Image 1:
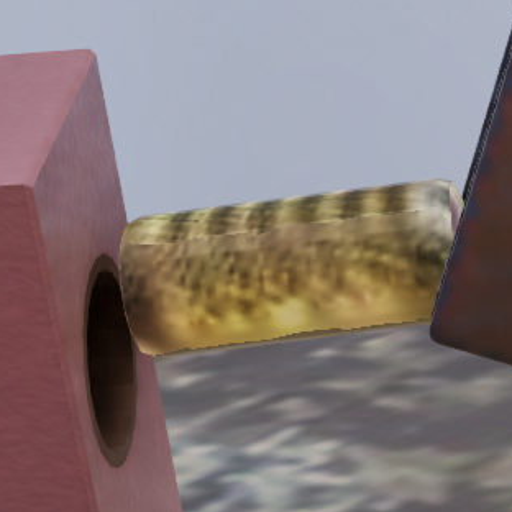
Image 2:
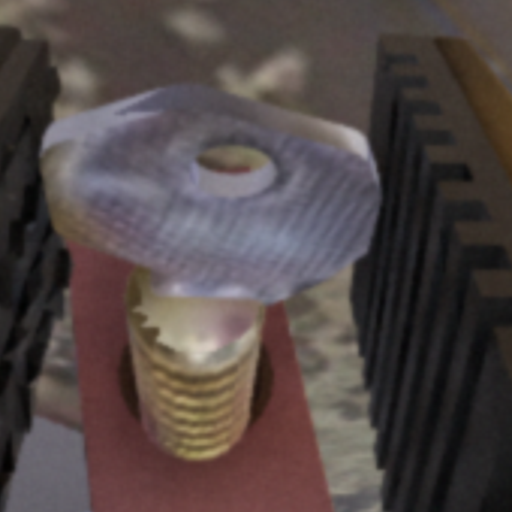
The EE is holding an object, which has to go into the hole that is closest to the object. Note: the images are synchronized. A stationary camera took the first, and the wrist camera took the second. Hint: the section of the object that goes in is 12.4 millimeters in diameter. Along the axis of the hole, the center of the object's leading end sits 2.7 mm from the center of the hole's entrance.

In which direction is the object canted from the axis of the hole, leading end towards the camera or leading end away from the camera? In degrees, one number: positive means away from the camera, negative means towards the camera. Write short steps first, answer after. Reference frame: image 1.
Leading end at (132, 289)
20 mm back along its center line: (357, 260)
If it were straight, that would be at (359, 274)
The difference has a component of 0.1 px away from the camera
At about 1.86 px/mm, that's 0.1 / 1.86 = 0.1 mm
Its back end leans asin(0.1 / 20) = 0° that way
So: 0
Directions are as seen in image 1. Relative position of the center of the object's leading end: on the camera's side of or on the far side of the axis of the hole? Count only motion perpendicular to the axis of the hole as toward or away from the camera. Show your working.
Image 1: leading end at (132, 289), hole at (111, 360)
Image 2: leading end at (194, 412), hole at (196, 373)
Let g be the gap along the axis, d the offset away from image 1's camera, and s the offset downward in image 1
s ≈ -6.1 mm
In image 1 it looks 2.2 mm out along the axis: 0.97 g + 0.25 d = 2.2
In image 2 it looks 0.1 mm across the axis (right is positive): -0.96 d + 0.29 s = 0.1
Solving: g = 2.8 mm, d = -1.9 mm
So: camera's side
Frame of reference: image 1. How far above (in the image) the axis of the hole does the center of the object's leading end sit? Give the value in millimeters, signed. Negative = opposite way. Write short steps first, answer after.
Leading end at (132, 289), hole at (111, 360)
Gap along the axis ≈ 2.7 mm
Pushed straight in, it lands at (101, 291)
Its miss has a component of 69.9 px up in the image
Scale that way ≈ 11.46 px/mm
Offset = 69.9 / 11.46 = 6.1 mm
So: +6.1
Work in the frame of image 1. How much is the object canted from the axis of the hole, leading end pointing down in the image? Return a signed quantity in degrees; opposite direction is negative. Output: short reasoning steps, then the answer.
Leading end at (132, 289)
20 mm back along its center line: (357, 260)
If it were straight, that would be at (359, 274)
The difference has a component of 14.5 px up in the image
At about 11.63 px/mm, that's 14.5 / 11.63 = 1.2 mm
Its back end leans asin(1.2 / 20) = 3° that way, so its leading end points down in the image
So: +3
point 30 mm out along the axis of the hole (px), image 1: (450, 340)
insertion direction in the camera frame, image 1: [-0.99, 0.07, 0.12]
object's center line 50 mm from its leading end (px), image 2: (196, 136)
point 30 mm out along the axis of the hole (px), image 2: (204, 225)
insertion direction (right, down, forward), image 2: [-0.05, 0.66, 0.75]
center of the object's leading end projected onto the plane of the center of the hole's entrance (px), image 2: (194, 422)
